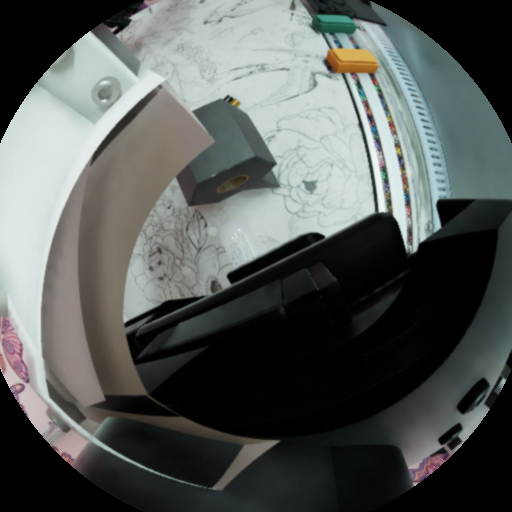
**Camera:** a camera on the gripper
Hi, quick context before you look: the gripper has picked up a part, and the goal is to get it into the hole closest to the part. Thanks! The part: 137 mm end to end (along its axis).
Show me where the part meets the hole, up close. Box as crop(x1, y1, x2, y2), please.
crop(130, 150, 280, 300)
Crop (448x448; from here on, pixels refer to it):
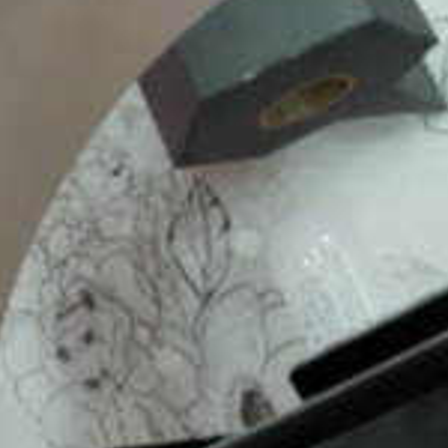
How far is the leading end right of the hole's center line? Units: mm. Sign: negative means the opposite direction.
-11.4
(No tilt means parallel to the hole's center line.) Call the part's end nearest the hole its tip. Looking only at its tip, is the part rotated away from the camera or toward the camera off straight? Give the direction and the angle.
Away from the camera, 4°
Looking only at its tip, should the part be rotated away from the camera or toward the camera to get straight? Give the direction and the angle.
Toward the camera, 4°
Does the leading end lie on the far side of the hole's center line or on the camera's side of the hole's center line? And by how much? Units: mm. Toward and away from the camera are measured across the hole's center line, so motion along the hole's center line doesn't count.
camera's side, 6.4 mm
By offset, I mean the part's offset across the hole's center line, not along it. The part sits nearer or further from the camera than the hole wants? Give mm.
Nearer, 6.4 mm.
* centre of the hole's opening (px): (306, 102)
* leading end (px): (297, 215)
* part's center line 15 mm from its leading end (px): (332, 286)
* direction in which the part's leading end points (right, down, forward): [-0.45, -0.89, -0.01]
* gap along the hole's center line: 21.5 mm
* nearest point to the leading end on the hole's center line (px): (351, 194)
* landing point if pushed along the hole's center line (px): (250, 118)
